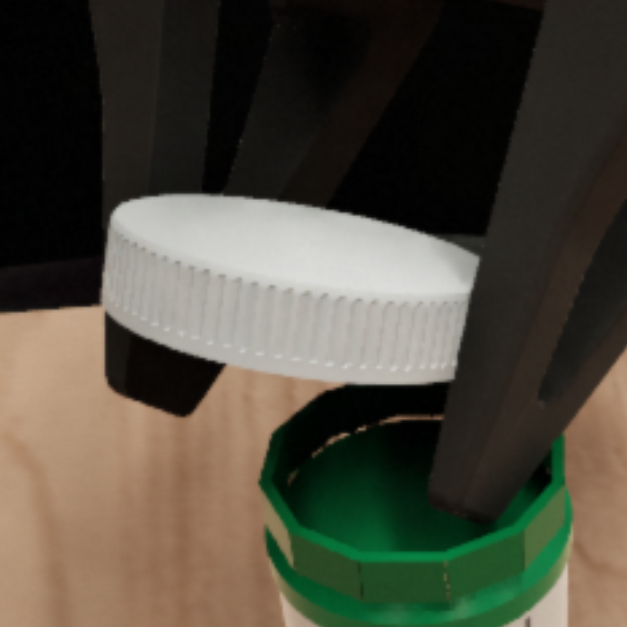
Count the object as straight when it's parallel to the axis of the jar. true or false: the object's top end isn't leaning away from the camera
false

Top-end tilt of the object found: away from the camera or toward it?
The top end is tilted 18° away from the camera.

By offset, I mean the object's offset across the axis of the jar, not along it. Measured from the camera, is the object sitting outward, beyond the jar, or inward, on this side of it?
Outward

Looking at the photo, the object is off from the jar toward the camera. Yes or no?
No

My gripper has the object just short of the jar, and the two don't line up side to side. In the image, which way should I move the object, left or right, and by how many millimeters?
Right, 10.8 mm

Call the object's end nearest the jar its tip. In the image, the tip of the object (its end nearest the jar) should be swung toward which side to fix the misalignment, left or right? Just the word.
right

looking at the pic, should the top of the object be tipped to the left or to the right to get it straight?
left

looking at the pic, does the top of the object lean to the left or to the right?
right
